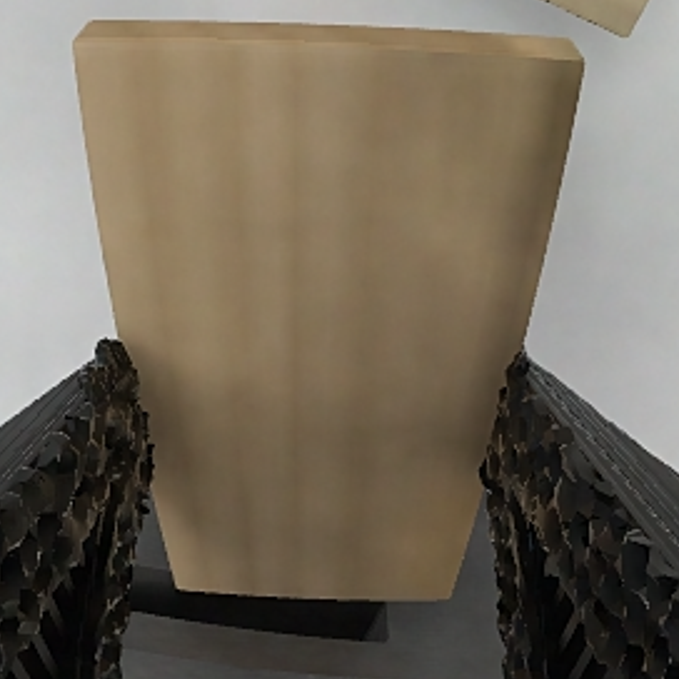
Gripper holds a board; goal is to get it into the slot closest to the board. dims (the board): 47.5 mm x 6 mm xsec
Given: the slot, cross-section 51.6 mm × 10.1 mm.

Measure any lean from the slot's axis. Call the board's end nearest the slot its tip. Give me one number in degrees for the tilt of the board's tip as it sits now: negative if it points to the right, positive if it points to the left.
-10°

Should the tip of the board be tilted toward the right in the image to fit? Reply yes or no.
no

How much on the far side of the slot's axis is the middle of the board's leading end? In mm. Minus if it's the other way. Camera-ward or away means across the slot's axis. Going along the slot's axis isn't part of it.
2.8

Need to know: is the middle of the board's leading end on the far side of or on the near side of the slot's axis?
far side

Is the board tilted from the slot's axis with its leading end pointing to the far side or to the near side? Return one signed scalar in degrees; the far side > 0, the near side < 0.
7

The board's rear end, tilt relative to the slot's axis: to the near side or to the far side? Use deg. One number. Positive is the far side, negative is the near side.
-7
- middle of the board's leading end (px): (313, 585)
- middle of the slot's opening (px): (248, 606)
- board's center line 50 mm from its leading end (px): (317, 400)
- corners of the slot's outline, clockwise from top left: (111, 560), (386, 598), (389, 643), (102, 605)
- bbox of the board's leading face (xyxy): [175, 562, 450, 601]
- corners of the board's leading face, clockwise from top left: (180, 562), (448, 572), (450, 601), (175, 590)
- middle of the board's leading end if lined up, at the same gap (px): (256, 580)
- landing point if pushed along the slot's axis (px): (303, 611)
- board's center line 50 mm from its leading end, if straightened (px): (390, 387)
